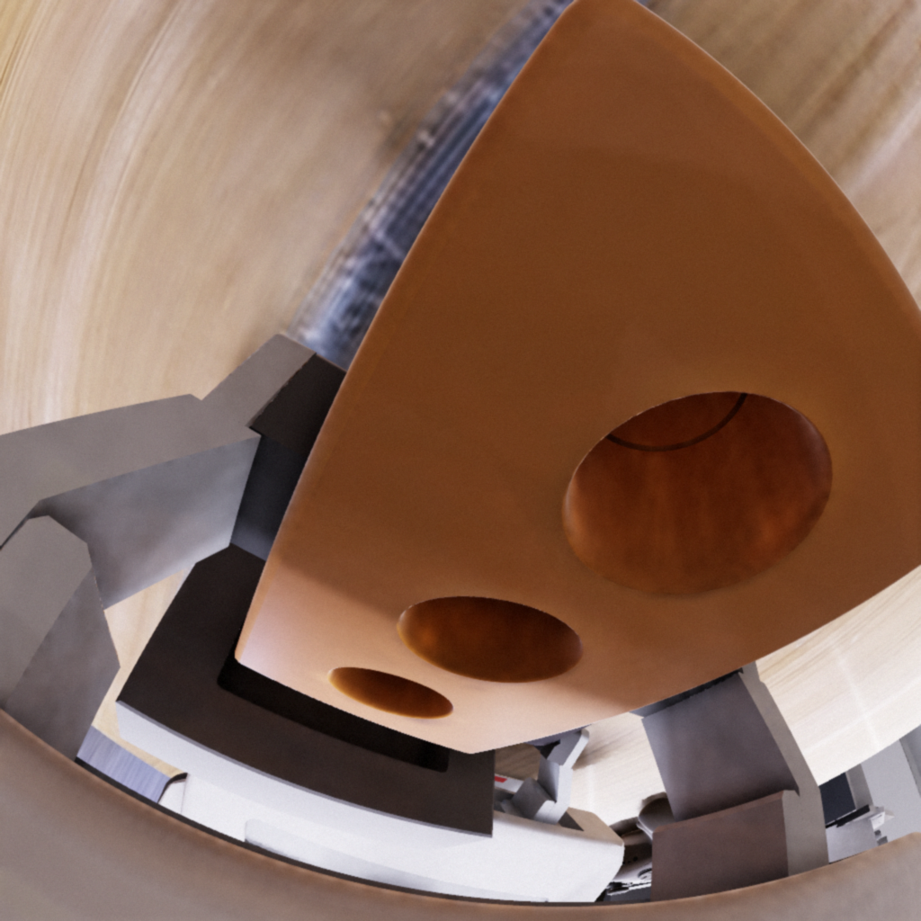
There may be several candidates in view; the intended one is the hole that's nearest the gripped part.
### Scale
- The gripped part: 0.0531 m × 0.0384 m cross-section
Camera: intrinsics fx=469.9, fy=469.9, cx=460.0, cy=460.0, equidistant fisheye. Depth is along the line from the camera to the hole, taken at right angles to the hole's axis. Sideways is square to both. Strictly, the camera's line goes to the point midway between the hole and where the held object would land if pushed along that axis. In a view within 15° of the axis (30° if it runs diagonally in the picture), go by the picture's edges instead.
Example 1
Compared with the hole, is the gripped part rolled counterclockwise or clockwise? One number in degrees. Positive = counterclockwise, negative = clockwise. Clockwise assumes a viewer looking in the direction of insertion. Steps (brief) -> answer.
Across its leading end, its midline runs from [270, 581] to [485, 678]
Matched to the hole, that would run from [269, 583] to [485, 676]
So it's rolled about 1° clockwise
=> -1

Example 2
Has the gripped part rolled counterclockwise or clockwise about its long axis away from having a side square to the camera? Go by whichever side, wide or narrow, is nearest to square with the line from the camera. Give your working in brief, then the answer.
Across its leading end, its midline runs from [270, 581] to [485, 678]
Square to the camera, that would run from [307, 542] to [462, 725]
So it's rolled about 29° counterclockwise
=> counterclockwise

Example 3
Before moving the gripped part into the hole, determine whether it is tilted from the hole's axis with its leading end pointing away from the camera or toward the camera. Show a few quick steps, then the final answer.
Leading end at [382, 636]
50 mm back along its center line: [518, 520]
If it were straight, that would be at [529, 480]
The difference has a component of 30.9 px toward the camera
At about 3.18 px/mm, that's 30.9 / 3.18 = 9.7 mm
Its rear end leans asin(9.7 / 50) = 11° that way, so its leading end points away from the camera
=> away
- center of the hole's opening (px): [355, 662]
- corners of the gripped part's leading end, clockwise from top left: [305, 514], [497, 609], [471, 755], [231, 660]
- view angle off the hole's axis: 34°
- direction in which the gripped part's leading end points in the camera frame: [-0.49, 0.59, 0.64]
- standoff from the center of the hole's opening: 14.8 mm
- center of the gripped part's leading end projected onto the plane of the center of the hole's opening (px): [355, 663]
